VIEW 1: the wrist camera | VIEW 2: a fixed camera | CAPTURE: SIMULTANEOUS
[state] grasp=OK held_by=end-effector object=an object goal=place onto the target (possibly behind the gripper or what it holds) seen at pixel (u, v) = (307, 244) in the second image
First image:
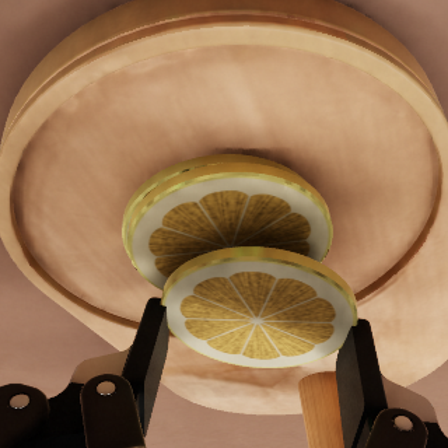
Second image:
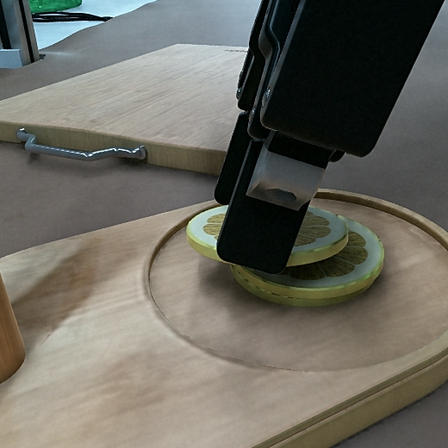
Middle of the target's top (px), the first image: (231, 249)
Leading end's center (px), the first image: (258, 309)
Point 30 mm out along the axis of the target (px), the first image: (239, 342)
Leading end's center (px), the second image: (266, 235)
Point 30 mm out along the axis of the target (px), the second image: (309, 173)
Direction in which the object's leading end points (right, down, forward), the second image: [0.01, 0.97, 0.26]
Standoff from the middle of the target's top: 10.0 mm
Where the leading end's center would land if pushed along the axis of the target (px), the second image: (267, 258)
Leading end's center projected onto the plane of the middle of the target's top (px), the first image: (255, 282)
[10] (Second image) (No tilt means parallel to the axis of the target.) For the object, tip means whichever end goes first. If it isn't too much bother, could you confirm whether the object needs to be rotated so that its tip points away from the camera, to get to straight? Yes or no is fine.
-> Yes
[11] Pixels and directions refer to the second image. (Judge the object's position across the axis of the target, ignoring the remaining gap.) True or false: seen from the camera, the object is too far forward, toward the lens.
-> True
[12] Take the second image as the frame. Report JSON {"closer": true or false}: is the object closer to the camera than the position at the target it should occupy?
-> {"closer": true}
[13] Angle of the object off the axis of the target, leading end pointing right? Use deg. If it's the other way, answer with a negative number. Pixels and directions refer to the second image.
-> 0
